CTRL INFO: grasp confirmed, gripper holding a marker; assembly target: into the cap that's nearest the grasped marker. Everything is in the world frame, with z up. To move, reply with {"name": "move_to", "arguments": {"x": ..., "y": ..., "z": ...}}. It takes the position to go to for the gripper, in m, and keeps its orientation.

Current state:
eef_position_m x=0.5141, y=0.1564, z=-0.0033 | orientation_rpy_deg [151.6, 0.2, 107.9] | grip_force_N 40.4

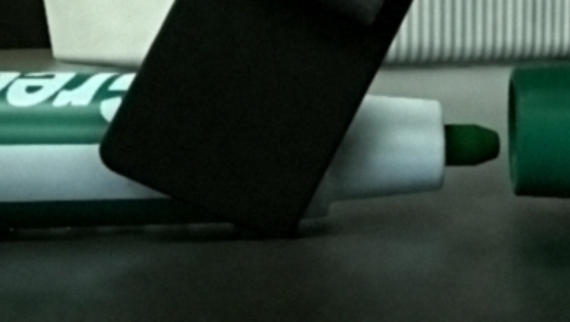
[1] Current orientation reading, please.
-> [151.6, 0.2, 107.9]
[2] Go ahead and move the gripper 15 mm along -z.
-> {"name": "move_to", "arguments": {"x": 0.5141, "y": 0.1564, "z": -0.0183}}
